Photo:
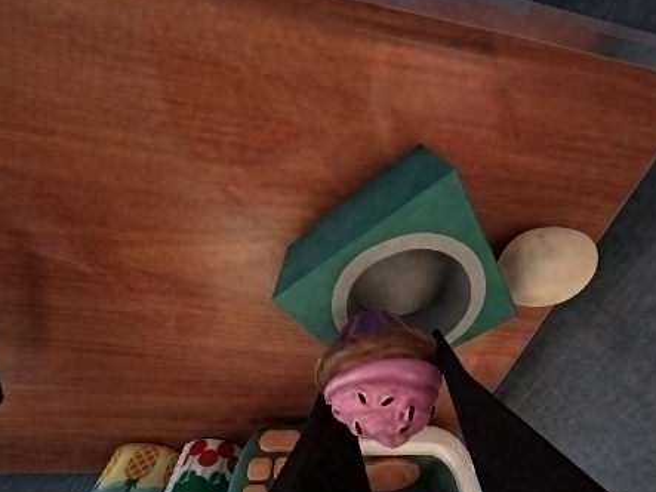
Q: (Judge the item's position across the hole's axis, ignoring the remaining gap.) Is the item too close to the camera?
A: No.
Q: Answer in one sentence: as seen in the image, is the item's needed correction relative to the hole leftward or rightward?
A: Its needed correction is rightward.
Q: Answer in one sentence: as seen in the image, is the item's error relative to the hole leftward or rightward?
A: Its error is leftward.
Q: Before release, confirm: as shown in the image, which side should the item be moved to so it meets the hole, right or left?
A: Right
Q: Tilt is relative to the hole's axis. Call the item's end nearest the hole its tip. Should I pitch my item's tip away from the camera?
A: Yes.
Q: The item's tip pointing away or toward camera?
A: toward
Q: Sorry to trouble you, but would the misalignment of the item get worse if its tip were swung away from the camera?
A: No
